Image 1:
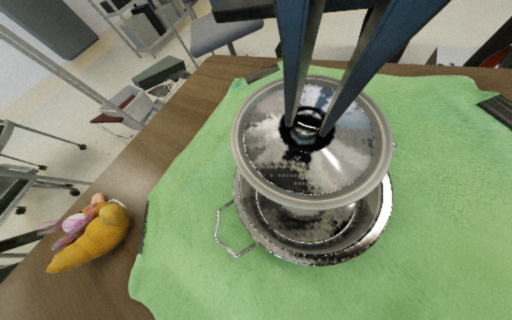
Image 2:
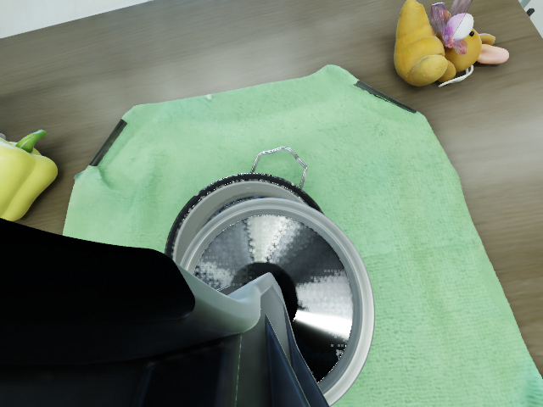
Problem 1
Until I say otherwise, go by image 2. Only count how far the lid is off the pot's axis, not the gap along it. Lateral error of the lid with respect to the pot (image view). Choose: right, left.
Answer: Right

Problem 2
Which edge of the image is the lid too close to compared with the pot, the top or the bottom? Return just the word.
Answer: bottom

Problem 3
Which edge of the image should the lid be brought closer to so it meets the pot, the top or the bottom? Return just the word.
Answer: top

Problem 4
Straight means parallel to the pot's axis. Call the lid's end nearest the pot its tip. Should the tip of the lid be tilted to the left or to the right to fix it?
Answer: The tip should be tilted to the left.
